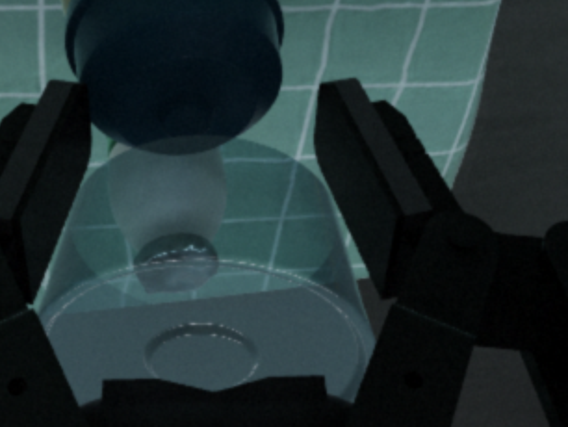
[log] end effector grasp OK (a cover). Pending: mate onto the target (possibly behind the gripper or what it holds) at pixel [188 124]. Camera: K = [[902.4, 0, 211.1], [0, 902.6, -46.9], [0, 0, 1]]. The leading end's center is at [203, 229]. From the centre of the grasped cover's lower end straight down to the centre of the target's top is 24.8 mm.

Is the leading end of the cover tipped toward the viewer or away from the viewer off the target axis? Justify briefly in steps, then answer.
If it were straight, the cover would be seen about 56° from end-on
It's seen about 51° from end-on
Its rear end leans 56 - 51 = 5° toward the viewer, so its leading end points away from the viewer
Answer: Away

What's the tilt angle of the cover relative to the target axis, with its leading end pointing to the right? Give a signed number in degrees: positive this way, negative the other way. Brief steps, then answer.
Leading end at [203, 229]
20 mm back along its center line: [202, 331]
If it were straight, that would be at [219, 336]
The difference has a component of 16.3 px to the left
At about 6.23 px/mm, that's 16.3 / 6.23 = 2.6 mm
Its rear end leans asin(2.6 / 20) = 7° that way, so its leading end points to the right
Answer: +7
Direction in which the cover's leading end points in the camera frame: [0.00, -0.56, 0.83]
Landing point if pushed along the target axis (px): [188, 123]
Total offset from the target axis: 0.3 mm
